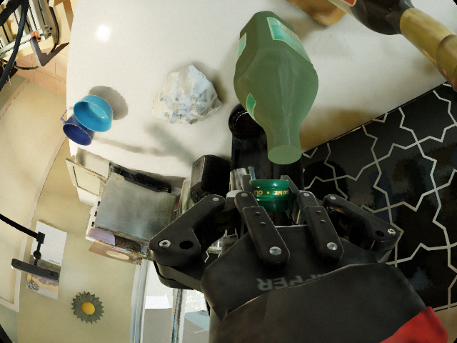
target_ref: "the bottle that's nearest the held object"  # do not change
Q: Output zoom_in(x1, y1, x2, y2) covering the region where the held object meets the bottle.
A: zoom_in(230, 130, 340, 240)
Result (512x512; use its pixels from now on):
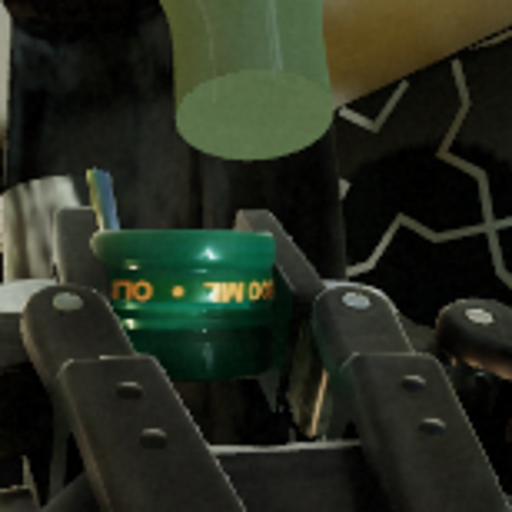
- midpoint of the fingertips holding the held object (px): (159, 255)
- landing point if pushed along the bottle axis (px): (182, 175)
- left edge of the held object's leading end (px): (92, 230)
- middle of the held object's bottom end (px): (183, 231)
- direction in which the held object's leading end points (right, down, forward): [0.02, -1.00, 0.05]

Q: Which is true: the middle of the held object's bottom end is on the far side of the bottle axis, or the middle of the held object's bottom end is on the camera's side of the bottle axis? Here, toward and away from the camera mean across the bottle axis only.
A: far side

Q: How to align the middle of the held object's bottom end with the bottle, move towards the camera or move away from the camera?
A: towards
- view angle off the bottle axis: 56°
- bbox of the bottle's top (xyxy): [174, 70, 333, 159]

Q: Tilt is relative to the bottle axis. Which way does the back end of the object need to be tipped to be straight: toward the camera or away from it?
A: The back end needs to be tipped toward the camera.

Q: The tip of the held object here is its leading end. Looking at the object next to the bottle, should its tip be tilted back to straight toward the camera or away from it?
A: Its tip should be tilted back away from the camera.
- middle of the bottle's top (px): (254, 118)

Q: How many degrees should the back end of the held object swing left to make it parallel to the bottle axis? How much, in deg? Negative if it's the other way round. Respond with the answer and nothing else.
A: -3

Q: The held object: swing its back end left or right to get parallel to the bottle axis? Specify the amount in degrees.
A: right, 3°
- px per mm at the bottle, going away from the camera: 3.6
